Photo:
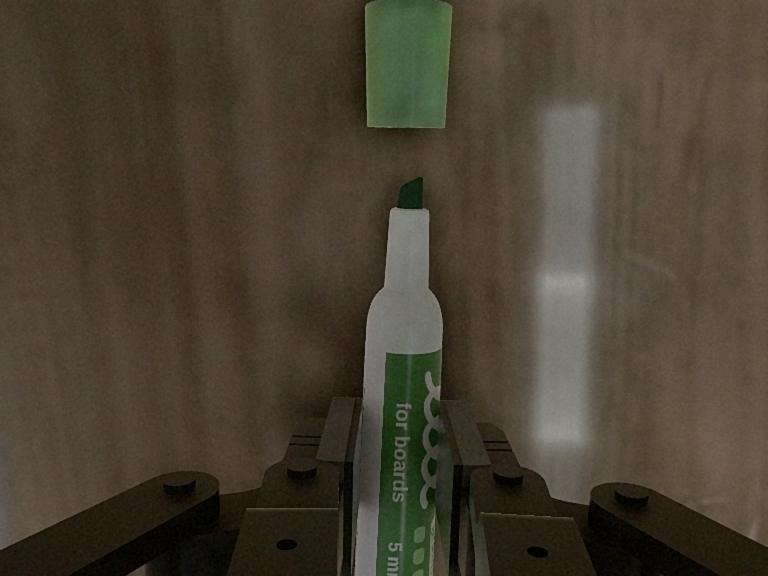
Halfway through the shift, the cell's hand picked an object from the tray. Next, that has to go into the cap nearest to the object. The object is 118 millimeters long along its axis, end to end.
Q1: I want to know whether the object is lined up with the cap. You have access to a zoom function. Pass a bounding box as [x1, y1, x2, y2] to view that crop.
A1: [260, 70, 510, 320]
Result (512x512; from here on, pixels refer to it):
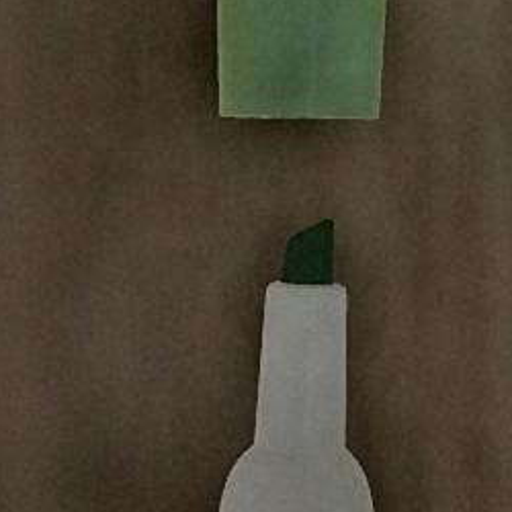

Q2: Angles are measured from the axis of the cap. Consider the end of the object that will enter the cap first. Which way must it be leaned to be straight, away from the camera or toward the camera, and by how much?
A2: Toward the camera, 2°

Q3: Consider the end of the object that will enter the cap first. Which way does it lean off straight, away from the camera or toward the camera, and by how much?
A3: Away from the camera, 2°

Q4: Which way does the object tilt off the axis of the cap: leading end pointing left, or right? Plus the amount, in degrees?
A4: right, 1°

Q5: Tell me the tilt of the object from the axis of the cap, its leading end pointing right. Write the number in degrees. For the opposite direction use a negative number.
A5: +1
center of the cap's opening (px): x=299, y=117
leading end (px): x=318, y=217
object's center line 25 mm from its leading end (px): x=306, y=466
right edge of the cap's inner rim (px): x=348, y=118
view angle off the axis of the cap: 90°
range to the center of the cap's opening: 14.5 cm
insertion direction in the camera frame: [0.02, -0.98, -0.22]
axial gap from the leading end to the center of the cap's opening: 10 mm
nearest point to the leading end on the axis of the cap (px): x=296, y=216
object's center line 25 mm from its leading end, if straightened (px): x=311, y=464
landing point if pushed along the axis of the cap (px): x=320, y=117
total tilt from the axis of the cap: 3°
